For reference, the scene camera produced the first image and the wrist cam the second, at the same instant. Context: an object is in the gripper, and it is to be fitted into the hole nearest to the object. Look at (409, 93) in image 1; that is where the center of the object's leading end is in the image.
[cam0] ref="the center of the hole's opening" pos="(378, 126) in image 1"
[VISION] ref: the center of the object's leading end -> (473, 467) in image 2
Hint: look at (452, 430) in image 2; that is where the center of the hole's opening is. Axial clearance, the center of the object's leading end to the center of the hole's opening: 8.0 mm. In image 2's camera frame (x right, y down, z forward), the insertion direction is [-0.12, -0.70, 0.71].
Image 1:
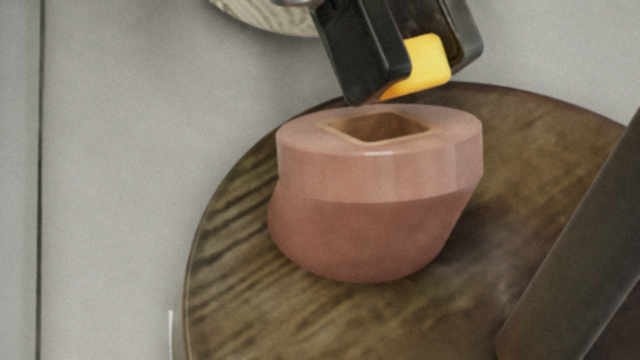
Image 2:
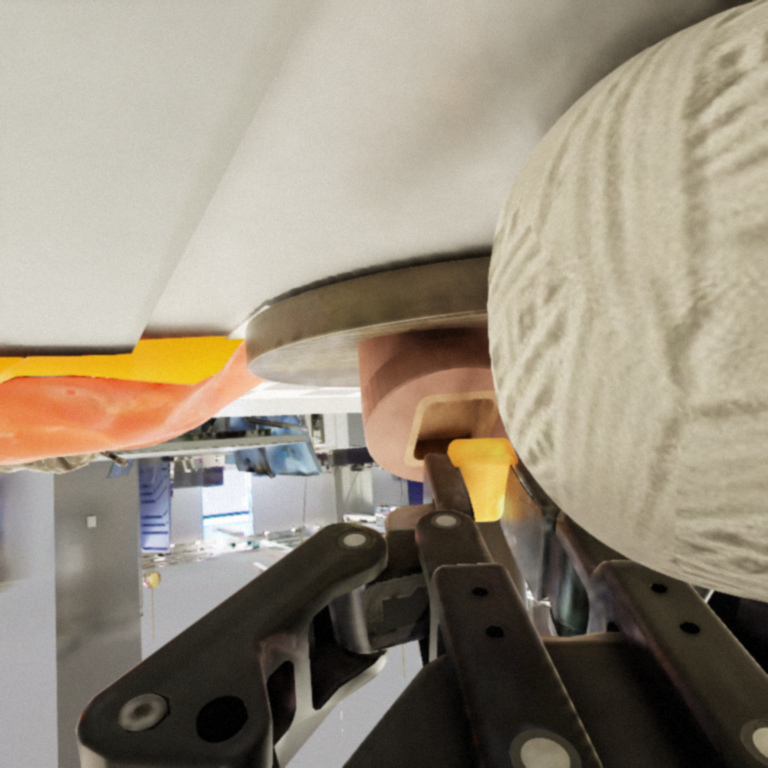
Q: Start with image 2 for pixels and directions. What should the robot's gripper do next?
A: Swing the object's tail end 16 deg away from the camera, pivoting on its leading end. Shift the object 3 mm left and 7 mm towards the camera. Then push it straight in.
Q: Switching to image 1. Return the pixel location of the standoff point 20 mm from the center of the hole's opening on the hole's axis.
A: (374, 41)
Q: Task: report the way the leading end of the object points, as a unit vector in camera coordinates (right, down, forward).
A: [0.26, 0.96, 0.07]
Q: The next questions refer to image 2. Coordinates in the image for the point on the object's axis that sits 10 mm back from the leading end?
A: (479, 490)
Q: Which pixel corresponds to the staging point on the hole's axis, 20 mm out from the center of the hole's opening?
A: (468, 490)
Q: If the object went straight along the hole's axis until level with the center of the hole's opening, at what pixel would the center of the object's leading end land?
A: (466, 444)
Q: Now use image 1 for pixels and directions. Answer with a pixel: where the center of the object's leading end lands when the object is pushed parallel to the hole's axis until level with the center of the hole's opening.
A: (410, 128)
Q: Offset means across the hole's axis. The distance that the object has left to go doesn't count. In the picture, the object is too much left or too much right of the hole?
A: Too much right
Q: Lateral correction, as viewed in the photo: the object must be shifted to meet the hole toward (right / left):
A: Left
